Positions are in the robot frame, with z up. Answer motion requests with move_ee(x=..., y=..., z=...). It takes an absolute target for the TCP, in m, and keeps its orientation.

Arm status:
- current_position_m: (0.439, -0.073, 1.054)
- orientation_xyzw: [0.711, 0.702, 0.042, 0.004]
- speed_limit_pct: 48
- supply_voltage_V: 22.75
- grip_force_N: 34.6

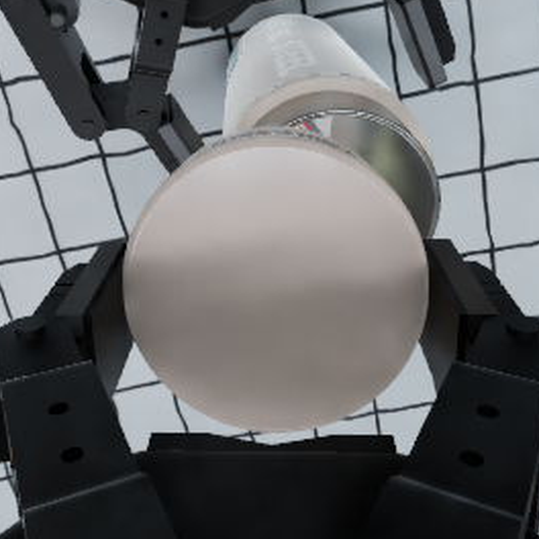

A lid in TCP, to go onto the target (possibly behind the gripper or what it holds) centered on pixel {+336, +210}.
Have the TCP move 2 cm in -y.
move_ee(x=0.439, y=-0.093, z=1.054)
